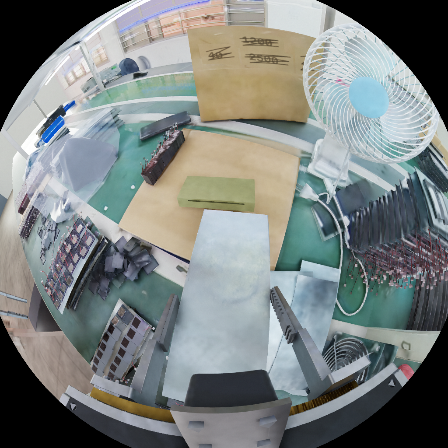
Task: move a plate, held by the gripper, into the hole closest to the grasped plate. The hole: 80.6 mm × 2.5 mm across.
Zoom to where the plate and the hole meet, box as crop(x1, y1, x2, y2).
crop(140, 178, 410, 448)
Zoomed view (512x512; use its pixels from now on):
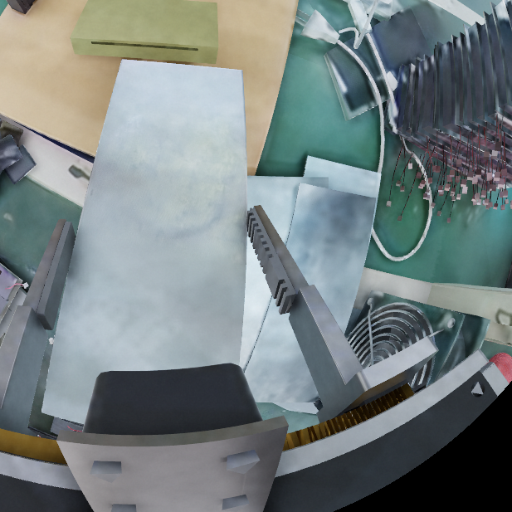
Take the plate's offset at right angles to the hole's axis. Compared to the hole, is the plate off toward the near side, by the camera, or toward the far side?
Toward the near side, 14.7 mm.
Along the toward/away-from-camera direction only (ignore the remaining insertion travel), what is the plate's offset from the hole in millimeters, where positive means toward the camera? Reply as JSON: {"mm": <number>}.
{"mm": 14.7}
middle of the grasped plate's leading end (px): (182, 64)
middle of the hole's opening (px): (143, 45)
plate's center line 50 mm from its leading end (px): (174, 130)
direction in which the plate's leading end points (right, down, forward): [0.12, -0.76, 0.64]
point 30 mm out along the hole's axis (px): (136, 75)
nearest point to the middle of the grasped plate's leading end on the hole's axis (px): (137, 72)
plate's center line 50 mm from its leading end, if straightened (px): (175, 130)
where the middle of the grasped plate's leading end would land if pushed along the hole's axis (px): (184, 37)
